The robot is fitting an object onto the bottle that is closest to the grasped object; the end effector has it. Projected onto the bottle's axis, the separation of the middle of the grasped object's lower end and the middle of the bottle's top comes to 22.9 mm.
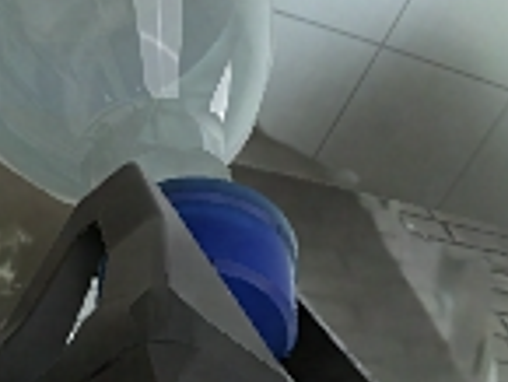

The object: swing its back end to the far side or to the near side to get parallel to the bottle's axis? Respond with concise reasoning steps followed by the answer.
Leading end at (196, 255)
10 mm back along its center line: (195, 295)
If it were straight, that would be at (211, 294)
The difference has a component of 3.4 px to the near side
At about 3.98 px/mm, that's 3.4 / 3.98 = 0.9 mm
Its back end leans asin(0.9 / 10) = 5° that way, so its leading end points to the far side
So: Far side
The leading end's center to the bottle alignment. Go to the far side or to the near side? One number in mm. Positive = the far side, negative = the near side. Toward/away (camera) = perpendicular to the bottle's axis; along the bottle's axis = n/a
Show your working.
Leading end at (196, 255), bottle at (168, 199)
Gap along the axis ≈ 22.9 mm
Pushed straight on, it lands at (166, 176)
Its miss has a component of 22.7 px to the near side
Scale that way ≈ 3.87 px/mm
Offset = 22.7 / 3.87 = 5.9 mm
So: 5.9
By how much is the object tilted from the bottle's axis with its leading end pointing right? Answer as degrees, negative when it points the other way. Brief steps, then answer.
Leading end at (196, 255)
10 mm back along its center line: (195, 295)
If it were straight, that would be at (211, 294)
The difference has a component of 14.8 px left
At about 5.9 px/mm, that's 14.8 / 5.9 = 2.5 mm
Its back end leans asin(2.5 / 10) = 14° that way, so its leading end points right
So: 14
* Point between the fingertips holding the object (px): (185, 242)
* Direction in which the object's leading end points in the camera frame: [0.04, -0.65, 0.76]
